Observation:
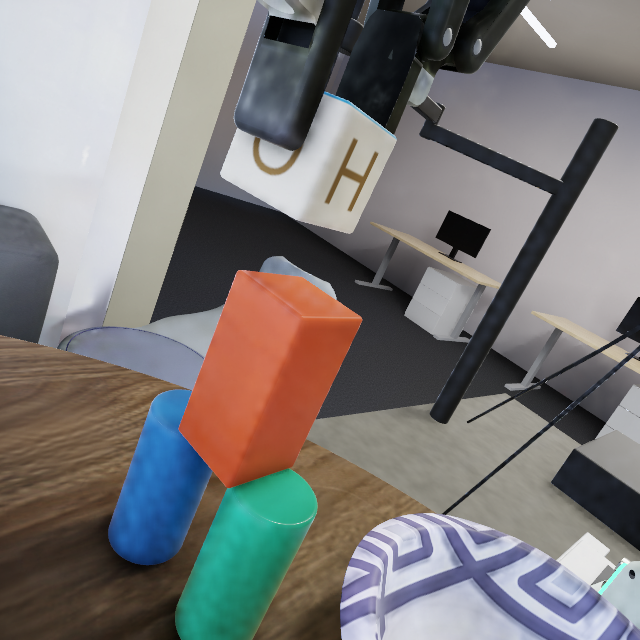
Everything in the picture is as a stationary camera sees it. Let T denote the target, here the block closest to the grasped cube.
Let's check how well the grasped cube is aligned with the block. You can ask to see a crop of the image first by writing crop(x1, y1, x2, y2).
crop(80, 20, 470, 410)
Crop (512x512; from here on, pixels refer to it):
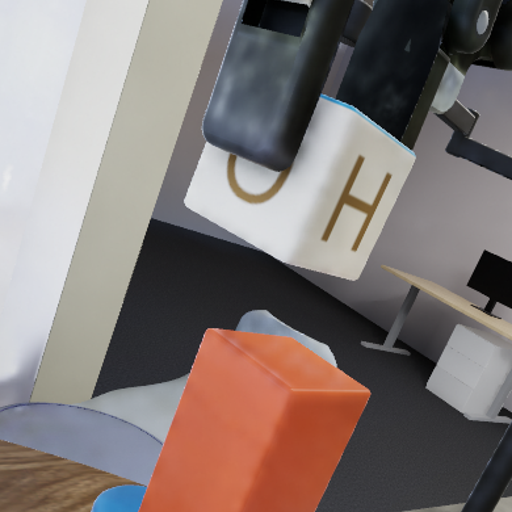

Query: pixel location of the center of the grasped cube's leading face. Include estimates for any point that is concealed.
(273, 245)

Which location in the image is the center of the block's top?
(291, 359)

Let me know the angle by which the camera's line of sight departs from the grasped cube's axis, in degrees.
84

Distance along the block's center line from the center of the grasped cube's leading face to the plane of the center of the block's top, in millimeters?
21.8 mm

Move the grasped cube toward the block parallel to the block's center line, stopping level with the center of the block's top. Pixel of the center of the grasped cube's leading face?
(238, 333)

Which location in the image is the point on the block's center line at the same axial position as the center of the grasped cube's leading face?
(329, 271)

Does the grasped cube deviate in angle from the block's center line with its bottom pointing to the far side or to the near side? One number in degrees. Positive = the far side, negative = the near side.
-1

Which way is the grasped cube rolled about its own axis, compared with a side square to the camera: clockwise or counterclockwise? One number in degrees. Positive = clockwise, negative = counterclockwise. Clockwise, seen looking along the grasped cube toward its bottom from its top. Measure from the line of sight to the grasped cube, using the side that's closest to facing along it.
+35

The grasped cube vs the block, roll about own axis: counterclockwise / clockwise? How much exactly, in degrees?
8° counterclockwise

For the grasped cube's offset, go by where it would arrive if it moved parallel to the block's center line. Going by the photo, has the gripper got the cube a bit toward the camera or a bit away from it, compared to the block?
A bit away from the camera, 2.8 mm.

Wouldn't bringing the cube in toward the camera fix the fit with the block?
Yes

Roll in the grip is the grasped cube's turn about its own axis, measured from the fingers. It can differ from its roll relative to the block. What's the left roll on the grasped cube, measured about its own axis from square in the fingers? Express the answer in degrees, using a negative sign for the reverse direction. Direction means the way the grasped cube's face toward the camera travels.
-8

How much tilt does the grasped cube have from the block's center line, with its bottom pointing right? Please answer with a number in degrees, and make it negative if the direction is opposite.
-2

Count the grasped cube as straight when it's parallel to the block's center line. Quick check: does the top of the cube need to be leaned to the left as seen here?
Yes.
